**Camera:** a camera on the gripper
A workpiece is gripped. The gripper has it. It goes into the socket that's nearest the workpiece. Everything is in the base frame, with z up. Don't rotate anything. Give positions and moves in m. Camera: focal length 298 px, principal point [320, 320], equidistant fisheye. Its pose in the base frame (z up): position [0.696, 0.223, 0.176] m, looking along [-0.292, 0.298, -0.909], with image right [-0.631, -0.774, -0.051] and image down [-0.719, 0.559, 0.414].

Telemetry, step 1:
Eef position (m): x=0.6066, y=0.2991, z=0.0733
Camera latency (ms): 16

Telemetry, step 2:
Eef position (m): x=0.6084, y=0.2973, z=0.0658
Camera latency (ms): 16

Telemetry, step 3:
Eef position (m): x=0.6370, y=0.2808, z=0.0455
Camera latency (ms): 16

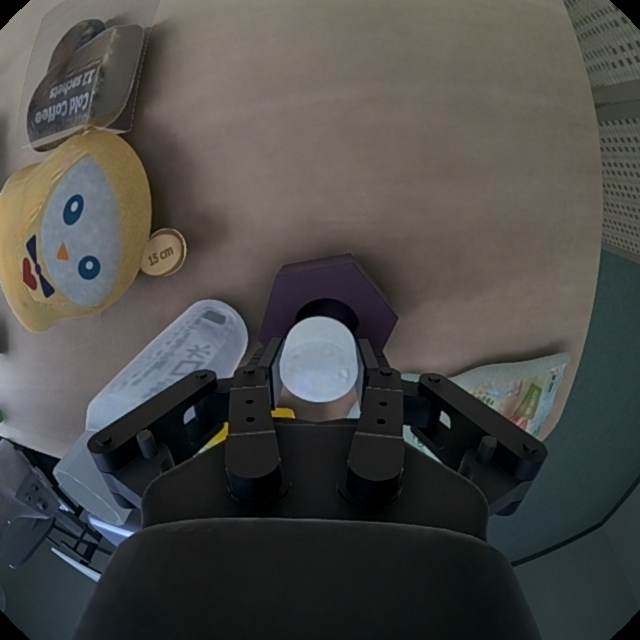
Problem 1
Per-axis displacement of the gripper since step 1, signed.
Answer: x=0.0304, y=-0.0183, z=-0.0278
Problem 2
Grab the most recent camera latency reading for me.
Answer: 16 ms
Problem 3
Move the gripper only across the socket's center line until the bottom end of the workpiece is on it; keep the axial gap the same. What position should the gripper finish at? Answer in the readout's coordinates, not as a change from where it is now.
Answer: x=0.6386, y=0.2760, z=0.0455
